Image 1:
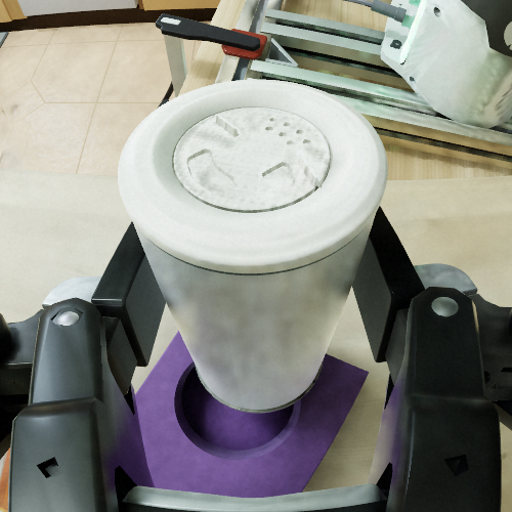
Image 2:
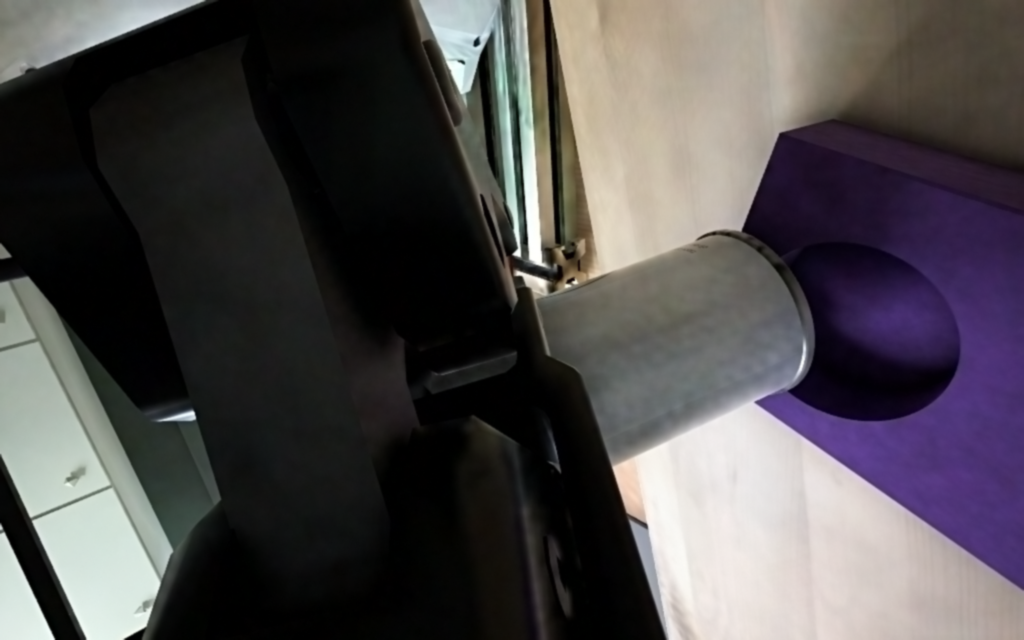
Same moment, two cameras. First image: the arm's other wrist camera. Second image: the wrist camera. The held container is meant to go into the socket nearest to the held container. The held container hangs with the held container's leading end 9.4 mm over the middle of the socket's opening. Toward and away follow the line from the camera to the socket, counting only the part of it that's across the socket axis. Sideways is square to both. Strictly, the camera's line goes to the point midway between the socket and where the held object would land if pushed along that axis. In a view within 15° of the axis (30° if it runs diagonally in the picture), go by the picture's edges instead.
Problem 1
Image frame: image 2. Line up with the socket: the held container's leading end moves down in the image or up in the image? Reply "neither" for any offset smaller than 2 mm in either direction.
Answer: Down
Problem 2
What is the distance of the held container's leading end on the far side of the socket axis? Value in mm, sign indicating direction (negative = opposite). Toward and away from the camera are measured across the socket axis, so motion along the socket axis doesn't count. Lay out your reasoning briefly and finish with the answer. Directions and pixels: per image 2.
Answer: Leading end at x=740, y=311, socket at x=837, y=334
Gap along the axis ≈ 9.4 mm
Pushed straight in, it lands at x=757, y=302
Its miss has a component of 40.3 px away from the camera
Scale that way ≈ 3.13 px/mm
Offset = 40.3 / 3.13 = 12.9 mm
So: 12.9
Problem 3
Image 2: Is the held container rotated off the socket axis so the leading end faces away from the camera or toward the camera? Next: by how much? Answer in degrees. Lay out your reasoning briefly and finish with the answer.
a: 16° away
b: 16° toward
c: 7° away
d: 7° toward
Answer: Leading end at x=740, y=311
50 mm back along its center line: x=595, y=371
If it were straight, that would be at x=627, y=376
The difference has a component of 31.3 px away from the camera
At about 2.34 px/mm, that's 31.3 / 2.34 = 13.4 mm
Its tail end leans asin(13.4 / 50) = 16° that way, so its leading end points toward the camera
So: b
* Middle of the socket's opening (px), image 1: x=237, y=403
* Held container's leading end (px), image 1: x=258, y=353
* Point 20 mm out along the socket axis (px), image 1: x=236, y=407
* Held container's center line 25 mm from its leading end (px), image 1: x=258, y=330
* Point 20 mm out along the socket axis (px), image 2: x=801, y=361
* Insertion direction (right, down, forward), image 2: [0.80, -0.33, 0.50]
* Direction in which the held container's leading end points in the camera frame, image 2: [0.91, -0.34, 0.22]
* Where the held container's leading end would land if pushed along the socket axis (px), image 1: x=257, y=354
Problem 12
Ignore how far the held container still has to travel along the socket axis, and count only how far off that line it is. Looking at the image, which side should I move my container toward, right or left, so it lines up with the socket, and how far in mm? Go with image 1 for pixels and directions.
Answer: Left, 8.6 mm
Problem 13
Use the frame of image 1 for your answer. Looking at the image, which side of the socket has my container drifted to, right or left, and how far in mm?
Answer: Right, 8.6 mm
